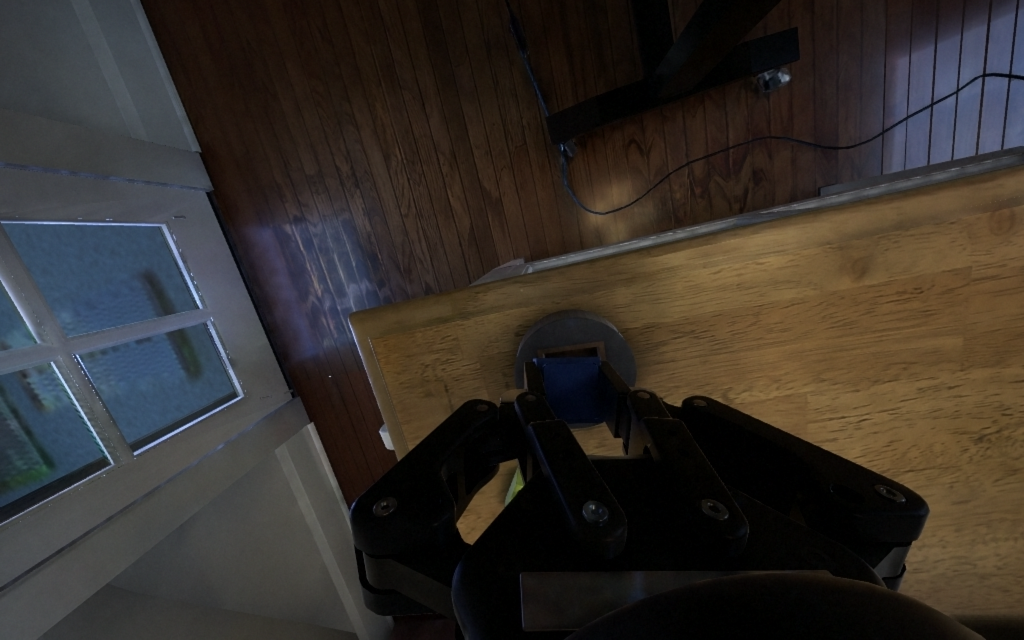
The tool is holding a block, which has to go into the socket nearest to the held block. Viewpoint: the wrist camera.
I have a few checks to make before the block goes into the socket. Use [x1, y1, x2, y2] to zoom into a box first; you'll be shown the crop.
[490, 290, 650, 450]
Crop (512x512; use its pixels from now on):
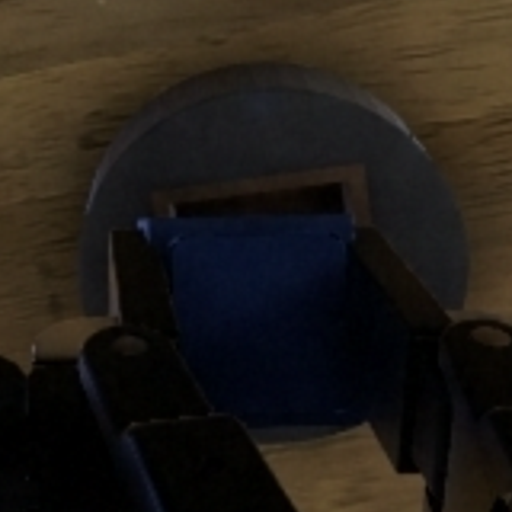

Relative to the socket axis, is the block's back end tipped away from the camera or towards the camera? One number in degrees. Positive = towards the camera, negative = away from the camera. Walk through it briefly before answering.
Leading end at x=233, y=310
20 mm back along its center line: x=256, y=321
If it were straight, that would be at x=239, y=369
The difference has a component of 41.1 px towards the camera
At about 6.01 px/mm, that's 41.1 / 6.01 = 6.8 mm
Its back end leans asin(6.8 / 20) = 20° that way, so its leading end points away from the camera
So: 20

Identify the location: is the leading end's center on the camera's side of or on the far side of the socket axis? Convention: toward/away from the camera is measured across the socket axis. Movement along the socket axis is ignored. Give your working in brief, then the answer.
Leading end at x=233, y=310, socket at x=269, y=275
Gap along the axis ≈ 19.1 mm
Pushed straight in, it lands at x=227, y=264
Its miss has a component of 16.6 px towards the camera
Scale that way ≈ 4.93 px/mm
Offset = 16.6 / 4.93 = 3.4 mm
So: camera's side

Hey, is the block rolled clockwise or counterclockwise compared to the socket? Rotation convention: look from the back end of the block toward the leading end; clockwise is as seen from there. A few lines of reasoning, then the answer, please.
Across its leading end, its midline runs from x=229, y=216 to x=237, y=405
Matched to the socket, that would run from x=216, y=217 to x=250, y=404
So it's rolled about 8° clockwise
So: clockwise

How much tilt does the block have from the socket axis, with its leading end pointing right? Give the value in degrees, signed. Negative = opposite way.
-10

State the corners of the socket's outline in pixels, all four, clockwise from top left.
x=168, y=204, x=349, y=180, x=369, y=344, x=194, y=364

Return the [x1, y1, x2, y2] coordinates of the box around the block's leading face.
[137, 214, 330, 408]

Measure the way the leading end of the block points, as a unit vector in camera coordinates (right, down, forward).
[-0.02, 0.12, 0.99]
